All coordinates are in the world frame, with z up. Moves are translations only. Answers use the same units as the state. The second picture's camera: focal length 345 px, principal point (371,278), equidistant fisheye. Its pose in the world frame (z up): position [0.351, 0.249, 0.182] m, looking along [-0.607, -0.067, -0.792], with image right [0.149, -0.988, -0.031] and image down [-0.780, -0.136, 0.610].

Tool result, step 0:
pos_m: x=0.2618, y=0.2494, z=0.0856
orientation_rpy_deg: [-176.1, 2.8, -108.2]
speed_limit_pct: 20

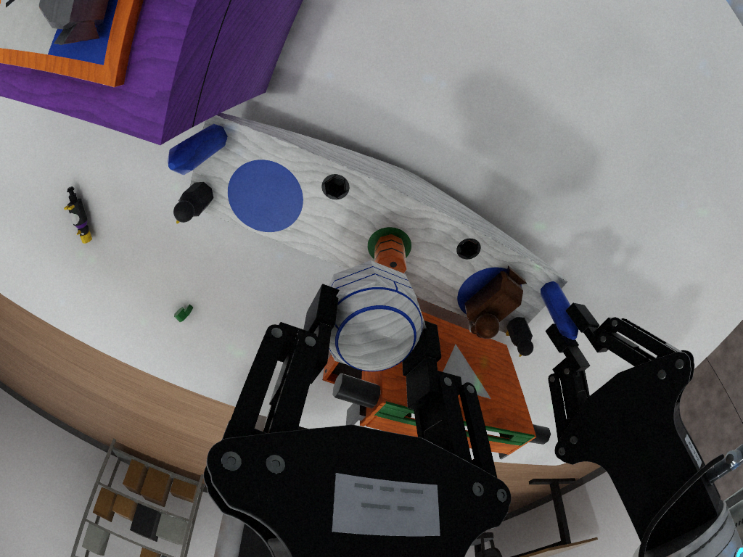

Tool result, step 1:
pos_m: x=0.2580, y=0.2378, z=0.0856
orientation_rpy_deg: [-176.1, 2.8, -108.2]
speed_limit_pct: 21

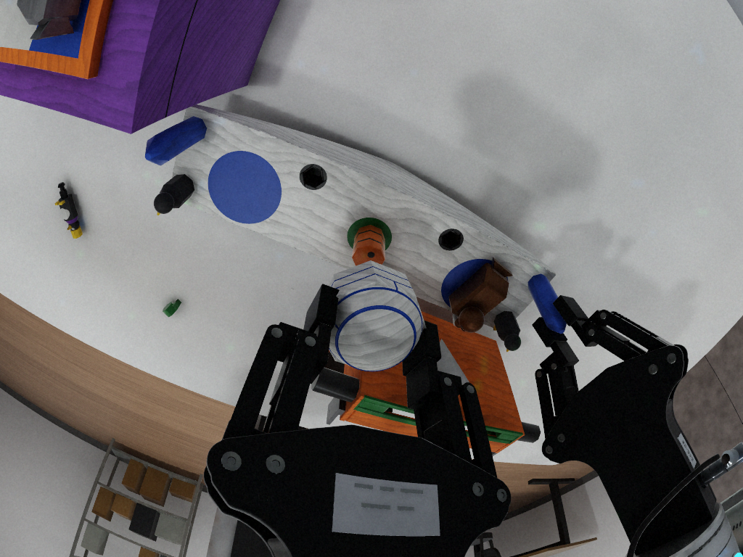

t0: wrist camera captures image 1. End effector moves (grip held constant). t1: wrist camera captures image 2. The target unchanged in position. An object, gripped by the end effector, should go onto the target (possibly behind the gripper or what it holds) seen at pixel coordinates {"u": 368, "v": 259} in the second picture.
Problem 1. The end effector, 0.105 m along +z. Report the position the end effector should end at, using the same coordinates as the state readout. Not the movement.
x=0.2580, y=0.2378, z=0.1906

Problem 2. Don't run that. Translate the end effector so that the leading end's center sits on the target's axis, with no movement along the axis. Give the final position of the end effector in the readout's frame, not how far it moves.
x=0.2607, y=0.2393, z=0.0856
